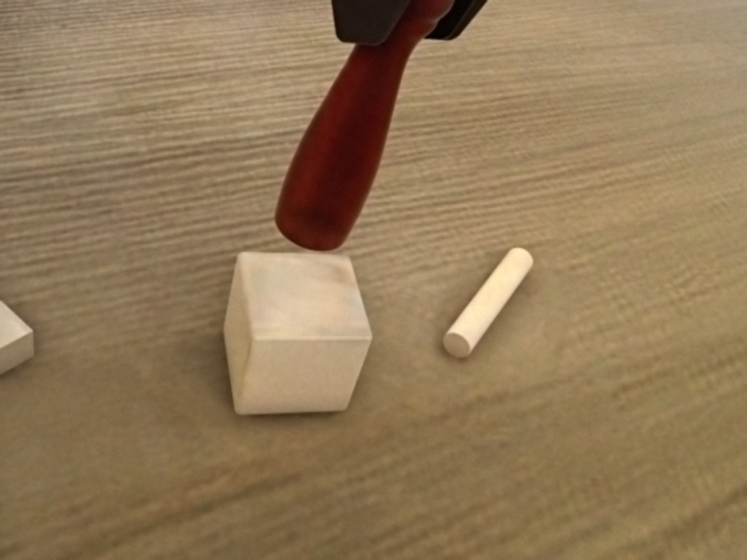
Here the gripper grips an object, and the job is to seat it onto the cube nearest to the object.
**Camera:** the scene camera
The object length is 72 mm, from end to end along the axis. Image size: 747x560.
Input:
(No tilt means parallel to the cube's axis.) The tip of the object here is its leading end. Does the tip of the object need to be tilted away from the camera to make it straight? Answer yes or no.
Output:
yes
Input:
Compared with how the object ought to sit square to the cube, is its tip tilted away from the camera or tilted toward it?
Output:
Toward it
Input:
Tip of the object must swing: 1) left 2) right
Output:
2
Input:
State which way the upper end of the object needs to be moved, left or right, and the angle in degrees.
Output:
Left, 6 degrees
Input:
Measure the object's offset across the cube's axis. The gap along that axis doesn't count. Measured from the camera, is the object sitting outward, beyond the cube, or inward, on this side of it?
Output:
Outward
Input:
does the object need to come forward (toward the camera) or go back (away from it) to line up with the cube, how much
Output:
forward, 2.9 mm
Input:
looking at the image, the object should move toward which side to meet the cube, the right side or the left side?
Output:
the right side
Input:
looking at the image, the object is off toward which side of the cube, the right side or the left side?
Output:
the left side
